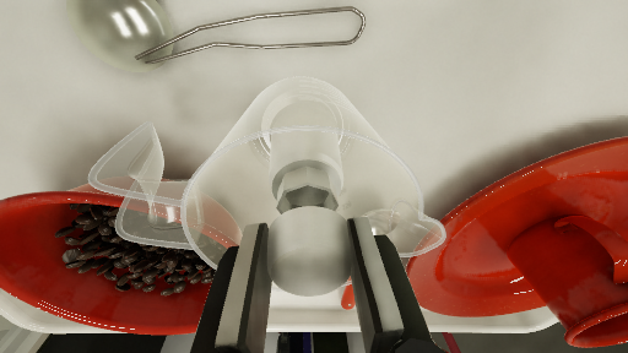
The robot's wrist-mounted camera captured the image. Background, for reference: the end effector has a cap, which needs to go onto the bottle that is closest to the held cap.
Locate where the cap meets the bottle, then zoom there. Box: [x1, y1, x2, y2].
[230, 130, 390, 290]
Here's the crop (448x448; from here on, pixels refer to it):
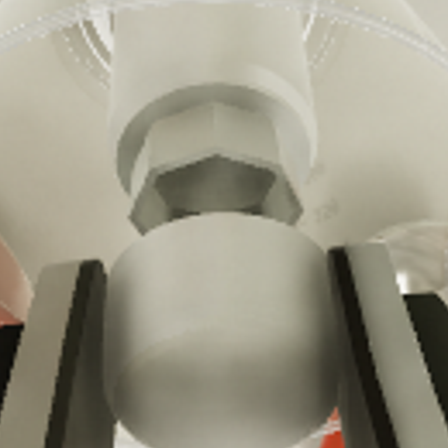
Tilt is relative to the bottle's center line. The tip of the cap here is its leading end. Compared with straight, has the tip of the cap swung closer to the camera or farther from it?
farther
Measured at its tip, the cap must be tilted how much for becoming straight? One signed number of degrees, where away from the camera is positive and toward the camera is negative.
-4°
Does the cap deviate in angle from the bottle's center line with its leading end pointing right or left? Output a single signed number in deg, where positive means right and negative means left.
+1
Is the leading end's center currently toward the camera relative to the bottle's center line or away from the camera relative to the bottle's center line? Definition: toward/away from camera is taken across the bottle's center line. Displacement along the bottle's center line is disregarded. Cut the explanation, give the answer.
away
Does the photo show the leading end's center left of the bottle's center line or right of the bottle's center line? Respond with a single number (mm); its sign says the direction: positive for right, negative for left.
+0.1
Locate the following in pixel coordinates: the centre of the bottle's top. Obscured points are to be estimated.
[216, 214]
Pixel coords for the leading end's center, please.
[222, 303]
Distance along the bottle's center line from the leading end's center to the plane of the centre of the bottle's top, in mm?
14.2 mm
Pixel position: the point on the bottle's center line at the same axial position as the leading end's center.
[220, 289]
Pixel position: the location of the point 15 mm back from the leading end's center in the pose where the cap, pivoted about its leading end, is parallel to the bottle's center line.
[227, 406]
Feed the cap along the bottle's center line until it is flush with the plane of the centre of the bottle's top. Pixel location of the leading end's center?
[218, 228]
